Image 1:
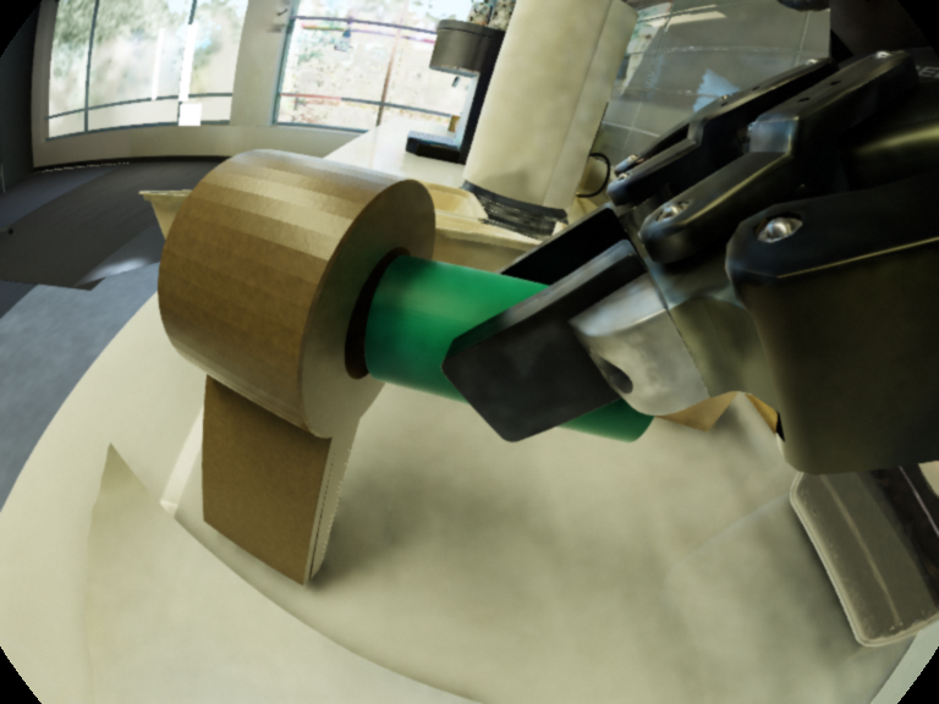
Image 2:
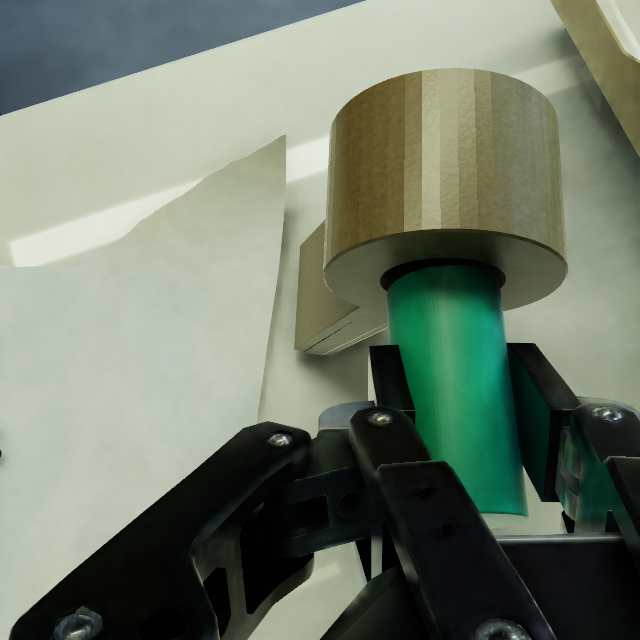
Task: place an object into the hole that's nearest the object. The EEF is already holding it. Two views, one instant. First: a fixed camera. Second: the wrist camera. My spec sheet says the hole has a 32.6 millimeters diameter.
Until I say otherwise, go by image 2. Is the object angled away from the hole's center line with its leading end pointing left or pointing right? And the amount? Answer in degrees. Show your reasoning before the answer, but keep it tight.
Leading end at [442, 291]
30 mm back along its center line: [453, 401]
If it were straight, that would be at [443, 404]
The difference has a component of 9.8 px right
At about 4.14 px/mm, that's 9.8 / 4.14 = 2.4 mm
Its back end leans asin(2.4 / 30) = 5° that way, so its leading end points left
=> left, 5°

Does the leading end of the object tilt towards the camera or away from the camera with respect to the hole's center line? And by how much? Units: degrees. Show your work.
Leading end at [442, 291]
30 mm back along its center line: [453, 401]
If it were straight, that would be at [443, 404]
The difference has a component of 2.4 px towards the camera
At about 0.78 px/mm, that's 2.4 / 0.78 = 3.1 mm
Its back end leans asin(3.1 / 30) = 6° that way, so its leading end points away from the camera
=> away, 6°
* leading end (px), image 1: [391, 317]
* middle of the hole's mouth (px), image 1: [381, 314]
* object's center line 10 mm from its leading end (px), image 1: [432, 327]
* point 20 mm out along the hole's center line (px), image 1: [461, 344]
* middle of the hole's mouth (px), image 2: [441, 282]
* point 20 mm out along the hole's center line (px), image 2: [442, 355]
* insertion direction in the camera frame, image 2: [0.04, -0.95, 0.30]
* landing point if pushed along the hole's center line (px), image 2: [442, 281]
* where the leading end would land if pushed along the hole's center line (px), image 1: [381, 313]

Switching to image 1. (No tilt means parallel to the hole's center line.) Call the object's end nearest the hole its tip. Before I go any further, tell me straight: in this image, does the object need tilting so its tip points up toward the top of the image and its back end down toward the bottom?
Yes

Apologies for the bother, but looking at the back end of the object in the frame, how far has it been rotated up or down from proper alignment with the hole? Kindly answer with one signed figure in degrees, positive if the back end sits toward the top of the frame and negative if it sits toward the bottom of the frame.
+7°
